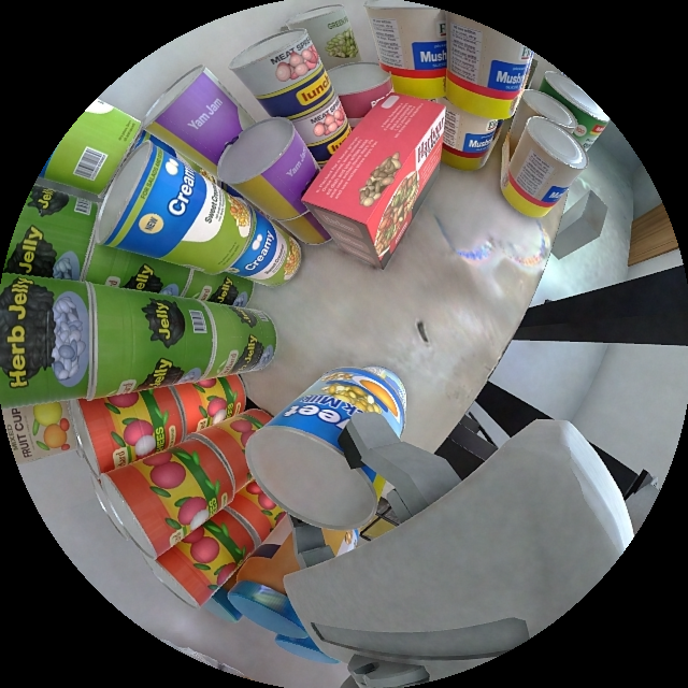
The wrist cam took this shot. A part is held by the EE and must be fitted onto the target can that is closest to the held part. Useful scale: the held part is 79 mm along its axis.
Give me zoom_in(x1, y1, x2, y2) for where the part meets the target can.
zoom_in(270, 330, 490, 550)
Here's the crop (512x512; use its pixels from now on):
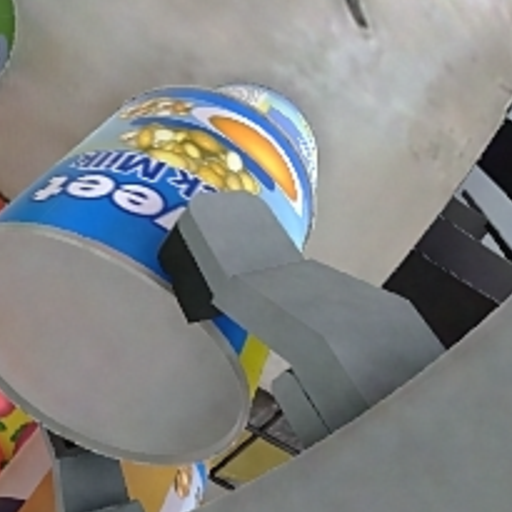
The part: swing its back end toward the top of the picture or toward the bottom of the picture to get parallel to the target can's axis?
Up
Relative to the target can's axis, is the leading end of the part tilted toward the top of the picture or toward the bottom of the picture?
Up
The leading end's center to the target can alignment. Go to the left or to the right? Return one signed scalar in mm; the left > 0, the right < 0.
0
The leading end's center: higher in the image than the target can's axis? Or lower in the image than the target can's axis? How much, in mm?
12 mm higher
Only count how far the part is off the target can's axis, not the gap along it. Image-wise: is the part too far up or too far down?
Too far up
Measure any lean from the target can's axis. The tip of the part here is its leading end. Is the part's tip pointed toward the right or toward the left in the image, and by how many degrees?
Toward the right, 6.2°
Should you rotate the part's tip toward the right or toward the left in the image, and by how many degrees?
Toward the left, 6.2°
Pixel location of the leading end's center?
[198, 192]
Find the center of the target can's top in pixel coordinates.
[211, 207]
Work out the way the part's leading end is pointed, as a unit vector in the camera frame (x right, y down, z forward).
[0.36, -0.26, 0.89]
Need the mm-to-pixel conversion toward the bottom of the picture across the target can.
2.6
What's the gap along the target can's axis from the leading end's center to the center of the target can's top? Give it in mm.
21 mm
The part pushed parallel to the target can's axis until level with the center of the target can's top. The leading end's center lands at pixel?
[211, 175]
